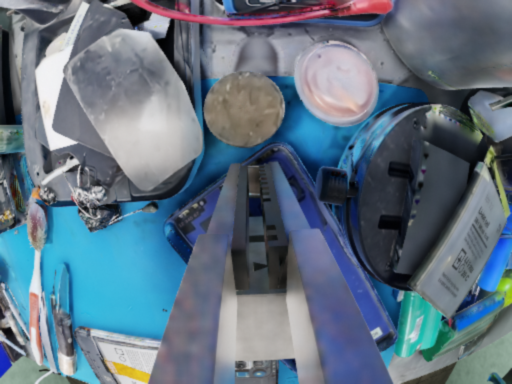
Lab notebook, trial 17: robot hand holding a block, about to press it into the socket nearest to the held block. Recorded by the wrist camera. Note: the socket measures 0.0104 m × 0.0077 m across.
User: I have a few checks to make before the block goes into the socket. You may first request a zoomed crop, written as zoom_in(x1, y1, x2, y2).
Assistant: zoom_in(190, 140, 320, 270)
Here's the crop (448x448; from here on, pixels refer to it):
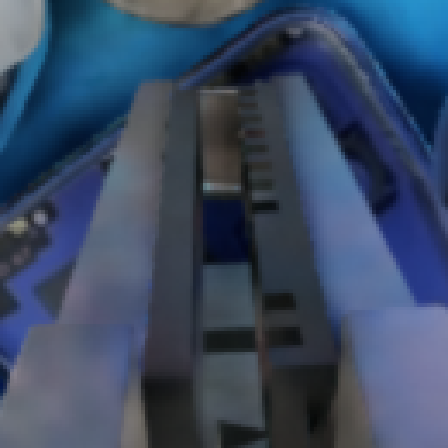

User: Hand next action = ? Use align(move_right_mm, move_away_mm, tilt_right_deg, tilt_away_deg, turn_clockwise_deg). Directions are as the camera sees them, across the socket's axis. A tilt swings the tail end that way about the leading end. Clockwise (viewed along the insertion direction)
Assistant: align(0.2, -0.8, 0, -1, -7)

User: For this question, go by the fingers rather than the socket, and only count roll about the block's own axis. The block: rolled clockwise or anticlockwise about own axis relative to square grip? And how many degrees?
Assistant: Hard to tell from this view: somewhere between 31 deg clockwise and 1 deg clockwise. A closer look or another angle would help.

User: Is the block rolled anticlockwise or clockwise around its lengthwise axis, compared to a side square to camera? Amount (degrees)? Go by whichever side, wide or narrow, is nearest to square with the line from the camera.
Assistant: Can't tell exactly from this view: somewhere between 22 deg clockwise and 7 deg anticlockwise. I'd look again from closer, or from another side.
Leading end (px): (226, 198)
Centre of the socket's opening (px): (233, 340)
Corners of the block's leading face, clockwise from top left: (201, 195), (255, 194), (253, 201), (197, 201)
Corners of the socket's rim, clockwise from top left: (191, 330), (275, 327), (279, 350), (189, 353)
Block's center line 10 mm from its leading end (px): (223, 112)
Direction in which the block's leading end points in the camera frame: [0.04, 0.98, 0.18]
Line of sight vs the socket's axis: 68 deg
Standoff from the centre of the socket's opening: 17 mm
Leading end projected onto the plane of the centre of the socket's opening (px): (232, 337)
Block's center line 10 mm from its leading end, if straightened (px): (223, 112)
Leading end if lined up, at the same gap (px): (228, 199)
